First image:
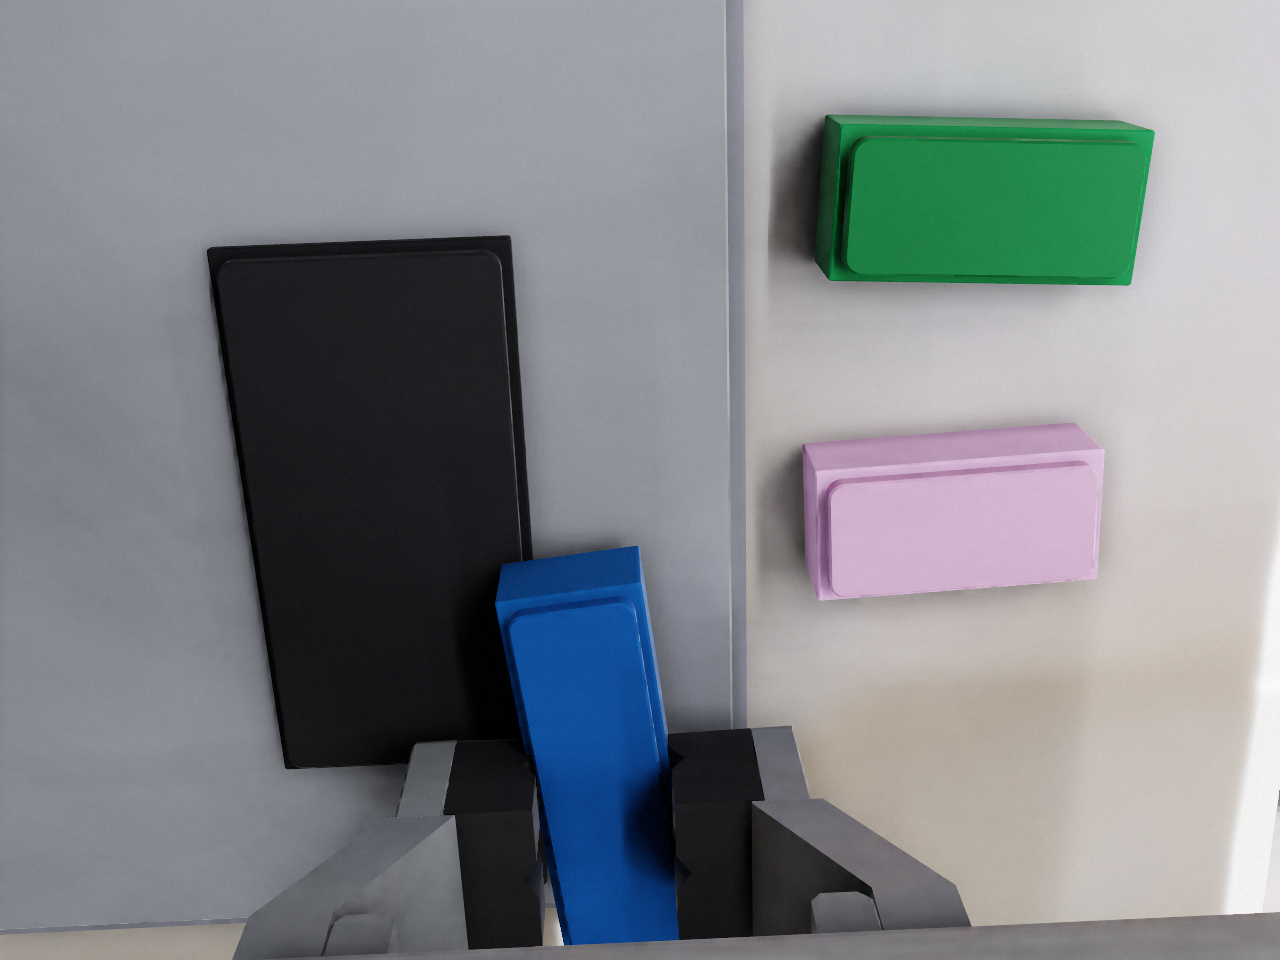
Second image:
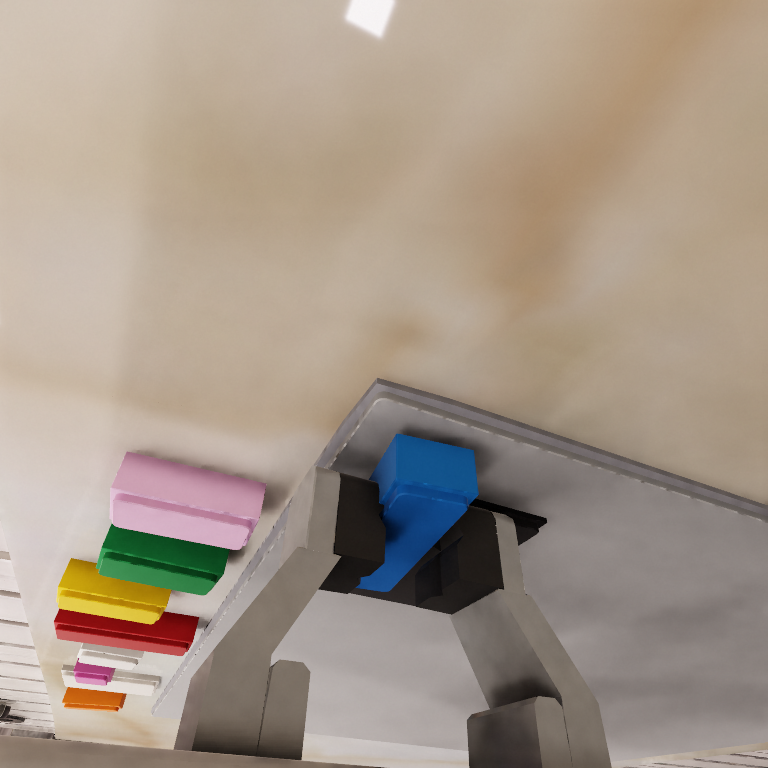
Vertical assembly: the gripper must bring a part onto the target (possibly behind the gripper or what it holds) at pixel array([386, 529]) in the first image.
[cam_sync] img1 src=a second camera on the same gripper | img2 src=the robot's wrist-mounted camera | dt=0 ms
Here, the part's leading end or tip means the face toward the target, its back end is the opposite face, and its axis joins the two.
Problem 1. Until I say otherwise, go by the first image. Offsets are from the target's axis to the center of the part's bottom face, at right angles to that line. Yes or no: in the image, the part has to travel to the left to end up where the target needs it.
Yes
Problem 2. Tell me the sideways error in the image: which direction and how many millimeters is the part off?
Right, 28 mm
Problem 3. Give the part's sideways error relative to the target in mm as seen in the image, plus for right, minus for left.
+28 mm
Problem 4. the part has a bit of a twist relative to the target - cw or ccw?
ccw
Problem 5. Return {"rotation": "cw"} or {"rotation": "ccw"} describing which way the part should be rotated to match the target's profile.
{"rotation": "cw"}
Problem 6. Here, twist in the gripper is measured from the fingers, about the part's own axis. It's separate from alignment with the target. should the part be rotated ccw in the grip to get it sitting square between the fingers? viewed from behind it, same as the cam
no
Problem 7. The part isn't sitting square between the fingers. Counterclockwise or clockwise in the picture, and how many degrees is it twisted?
Counterclockwise, 6°
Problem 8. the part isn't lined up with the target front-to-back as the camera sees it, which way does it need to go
forward, toward the camera
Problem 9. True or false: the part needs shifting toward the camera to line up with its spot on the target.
True
